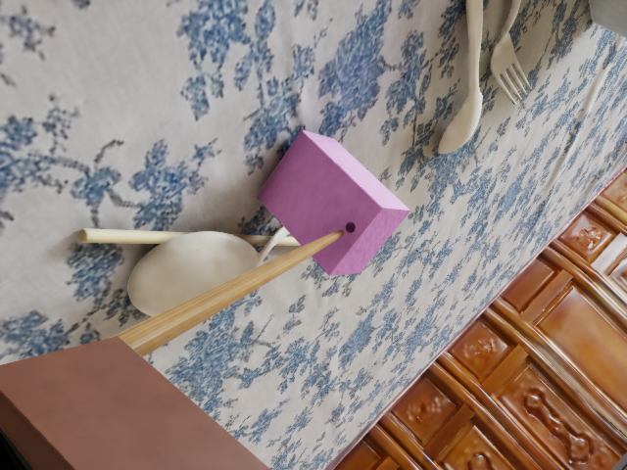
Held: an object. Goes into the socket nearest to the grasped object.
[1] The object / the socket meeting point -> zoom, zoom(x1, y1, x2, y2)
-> zoom(290, 190, 390, 290)
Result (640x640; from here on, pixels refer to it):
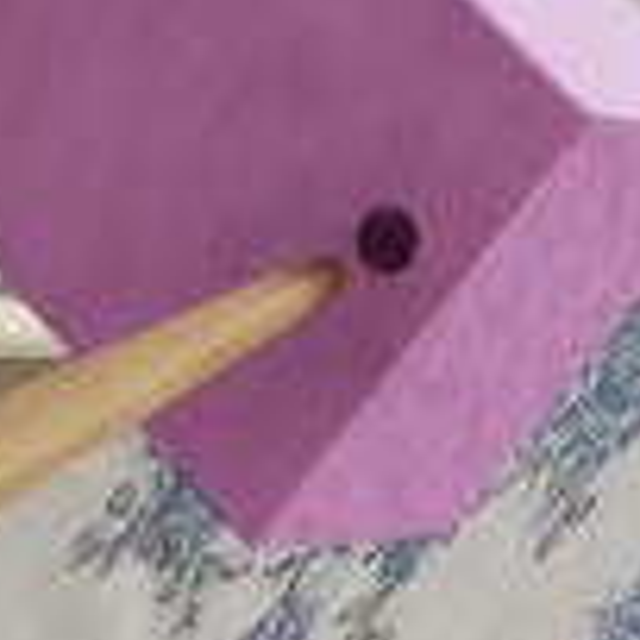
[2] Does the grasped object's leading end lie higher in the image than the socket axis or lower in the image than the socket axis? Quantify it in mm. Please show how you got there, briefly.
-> Leading end at (331, 272), socket at (387, 241)
Gap along the axis ≈ 1.5 mm
Pushed straight in, it lands at (341, 272)
Its miss has a component of 32.8 px down in the image
Scale that way ≈ 13.74 px/mm
Offset = 32.8 / 13.74 = 2.4 mm
So: lower, 2.4 mm
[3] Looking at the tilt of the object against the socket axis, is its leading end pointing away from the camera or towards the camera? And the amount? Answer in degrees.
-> away, 14°
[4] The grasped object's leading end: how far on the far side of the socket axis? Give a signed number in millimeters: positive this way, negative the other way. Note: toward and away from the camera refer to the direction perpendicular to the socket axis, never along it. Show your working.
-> Leading end at (331, 272), socket at (387, 241)
Gap along the axis ≈ 1.5 mm
Pushed straight in, it lands at (341, 272)
Its miss has a component of 44.5 px away from the camera
Scale that way ≈ 11.96 px/mm
Offset = 44.5 / 11.96 = 3.7 mm
So: 3.7
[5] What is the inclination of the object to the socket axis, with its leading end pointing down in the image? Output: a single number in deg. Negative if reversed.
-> -9
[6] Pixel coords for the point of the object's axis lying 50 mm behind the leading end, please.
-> (104, 394)
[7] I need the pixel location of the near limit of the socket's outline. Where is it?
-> (418, 241)
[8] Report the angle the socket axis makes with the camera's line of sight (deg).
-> 29°
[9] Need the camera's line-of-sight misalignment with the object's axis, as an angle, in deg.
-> 18°
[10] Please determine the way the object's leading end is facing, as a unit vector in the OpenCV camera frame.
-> [0.32, -0.15, 0.94]
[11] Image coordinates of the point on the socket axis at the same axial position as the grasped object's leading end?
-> (377, 240)
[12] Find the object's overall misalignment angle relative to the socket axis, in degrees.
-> 17°
